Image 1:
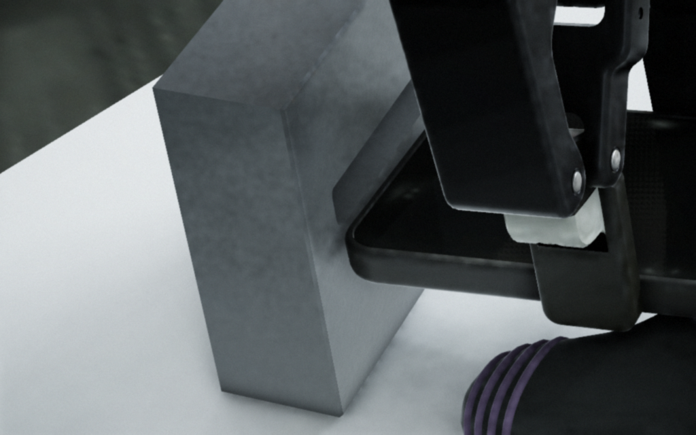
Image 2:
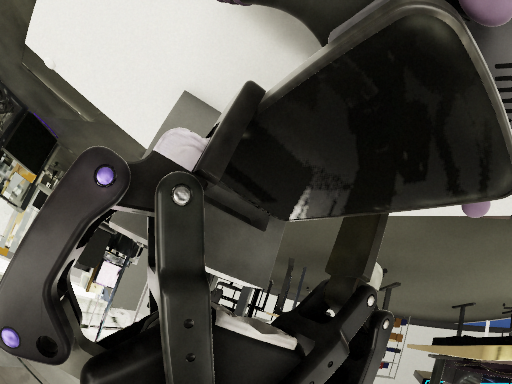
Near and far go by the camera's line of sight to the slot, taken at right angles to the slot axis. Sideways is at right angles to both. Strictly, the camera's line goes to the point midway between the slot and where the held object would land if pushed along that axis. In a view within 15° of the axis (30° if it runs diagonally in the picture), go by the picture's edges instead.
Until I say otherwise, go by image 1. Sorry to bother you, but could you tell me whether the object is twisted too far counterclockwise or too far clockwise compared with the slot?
Clockwise

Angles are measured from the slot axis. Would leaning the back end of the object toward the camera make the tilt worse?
Yes

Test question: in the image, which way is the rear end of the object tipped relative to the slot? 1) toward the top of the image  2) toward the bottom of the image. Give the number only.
1

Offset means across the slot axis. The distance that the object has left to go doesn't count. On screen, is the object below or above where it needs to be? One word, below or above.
below

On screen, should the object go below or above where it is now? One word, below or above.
above

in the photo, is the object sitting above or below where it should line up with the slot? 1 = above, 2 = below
2
